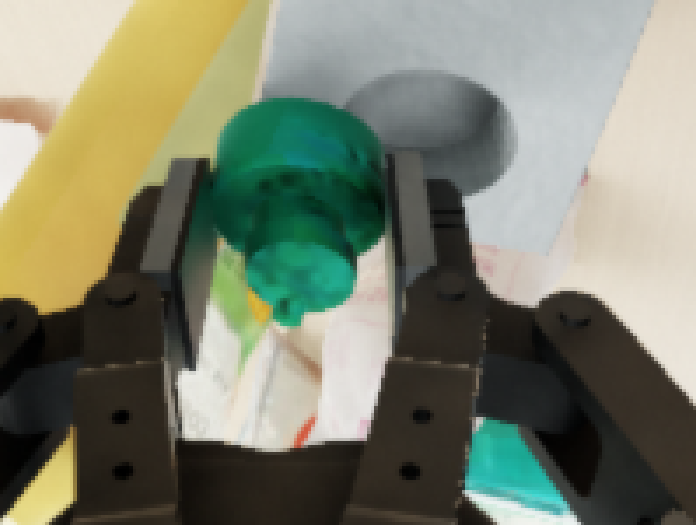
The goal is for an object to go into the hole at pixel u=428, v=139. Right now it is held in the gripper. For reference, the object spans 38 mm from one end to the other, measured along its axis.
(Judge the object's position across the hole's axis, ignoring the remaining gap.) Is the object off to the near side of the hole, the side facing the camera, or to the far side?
near
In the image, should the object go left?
No
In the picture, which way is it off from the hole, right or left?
left
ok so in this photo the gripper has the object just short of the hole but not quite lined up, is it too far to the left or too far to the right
too far to the left
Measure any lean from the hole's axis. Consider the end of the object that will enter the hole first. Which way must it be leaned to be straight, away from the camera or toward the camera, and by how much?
Away from the camera, 3.4°
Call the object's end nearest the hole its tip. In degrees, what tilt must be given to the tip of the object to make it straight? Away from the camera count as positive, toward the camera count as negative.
+3.4°
